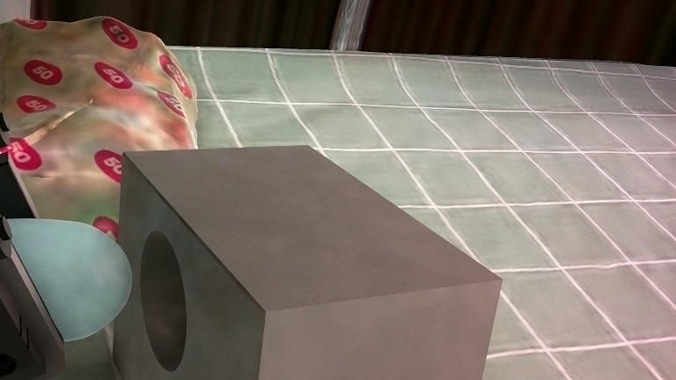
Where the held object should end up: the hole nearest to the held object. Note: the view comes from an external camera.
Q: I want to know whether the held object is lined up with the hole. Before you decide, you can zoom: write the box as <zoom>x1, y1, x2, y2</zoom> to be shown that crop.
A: <zoom>0, 30, 350, 380</zoom>
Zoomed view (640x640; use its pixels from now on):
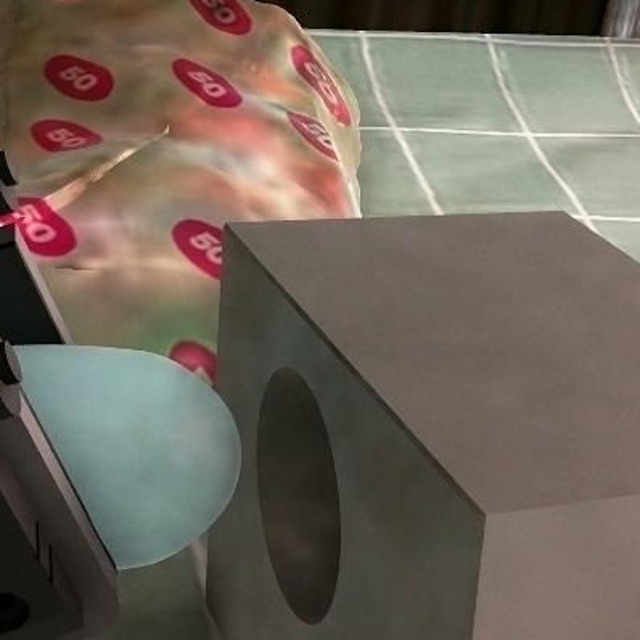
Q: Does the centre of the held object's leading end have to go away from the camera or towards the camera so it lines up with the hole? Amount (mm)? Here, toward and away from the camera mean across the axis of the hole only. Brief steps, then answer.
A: Leading end at x=240, y=455, hole at x=295, y=495
Gap along the axis ≈ 6.3 mm
Pushed straight in, it lands at x=283, y=450
Its miss has a component of 7.8 px away from the camera
Scale that way ≈ 2.17 px/mm
Offset = 7.8 / 2.17 = 3.6 mm
=> Towards, 3.6 mm
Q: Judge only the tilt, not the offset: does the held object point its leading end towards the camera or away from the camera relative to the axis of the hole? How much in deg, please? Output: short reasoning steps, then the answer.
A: Leading end at x=240, y=455
20 mm back along its center line: x=91, y=458
If it were straight, that would be at x=94, y=470
The difference has a component of 3.5 px away from the camera
At about 1.5 px/mm, that's 3.5 / 1.5 = 2.3 mm
Its rear end leans asin(2.3 / 20) = 7° that way, so its leading end points towards the camera
=> Towards, 7 degrees
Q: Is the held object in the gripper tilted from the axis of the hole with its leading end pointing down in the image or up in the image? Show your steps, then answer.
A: Leading end at x=240, y=455
20 mm back along its center line: x=91, y=458
If it were straight, that would be at x=94, y=470
The difference has a component of 13.2 px up in the image
At about 7.39 px/mm, that's 13.2 / 7.39 = 1.8 mm
Its rear end leans asin(1.8 / 20) = 5° that way, so its leading end points down in the image
=> Down
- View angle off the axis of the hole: 72 degrees
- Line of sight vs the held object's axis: 81 degrees
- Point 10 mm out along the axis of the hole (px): x=225, y=503
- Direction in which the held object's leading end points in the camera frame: [0.93, 0.02, 0.38]
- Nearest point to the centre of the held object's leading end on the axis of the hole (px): x=251, y=500
